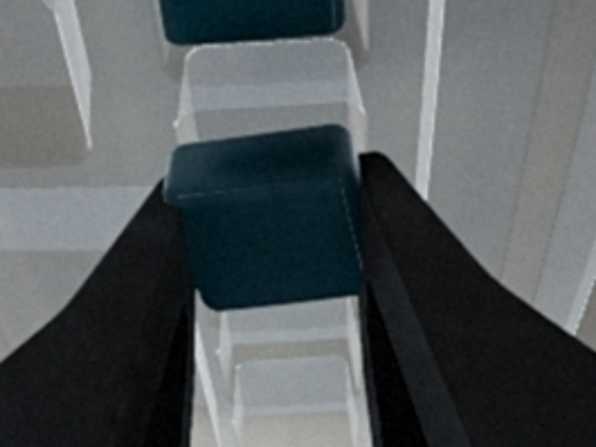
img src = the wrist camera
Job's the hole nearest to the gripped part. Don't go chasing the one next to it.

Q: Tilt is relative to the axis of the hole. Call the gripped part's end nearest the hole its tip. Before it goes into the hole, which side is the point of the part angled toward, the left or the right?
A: It's angled toward the right.

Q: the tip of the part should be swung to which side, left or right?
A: left

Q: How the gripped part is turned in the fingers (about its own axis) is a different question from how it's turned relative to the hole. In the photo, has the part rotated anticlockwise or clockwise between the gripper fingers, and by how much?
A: It has rotated 11° anticlockwise between the fingers.

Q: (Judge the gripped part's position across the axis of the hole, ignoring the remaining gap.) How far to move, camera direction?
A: 2.7 mm away from the camera.

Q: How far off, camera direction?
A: 2.7 mm too close to the camera.

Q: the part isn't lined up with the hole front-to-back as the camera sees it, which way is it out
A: forward, toward the camera

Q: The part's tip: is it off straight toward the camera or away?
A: Away, by 10°.

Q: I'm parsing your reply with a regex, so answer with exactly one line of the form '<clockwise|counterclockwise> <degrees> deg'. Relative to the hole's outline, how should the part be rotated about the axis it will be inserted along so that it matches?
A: clockwise 9 deg

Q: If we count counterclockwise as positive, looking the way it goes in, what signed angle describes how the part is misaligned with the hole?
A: 9°

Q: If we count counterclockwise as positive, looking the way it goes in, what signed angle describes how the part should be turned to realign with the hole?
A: -9°
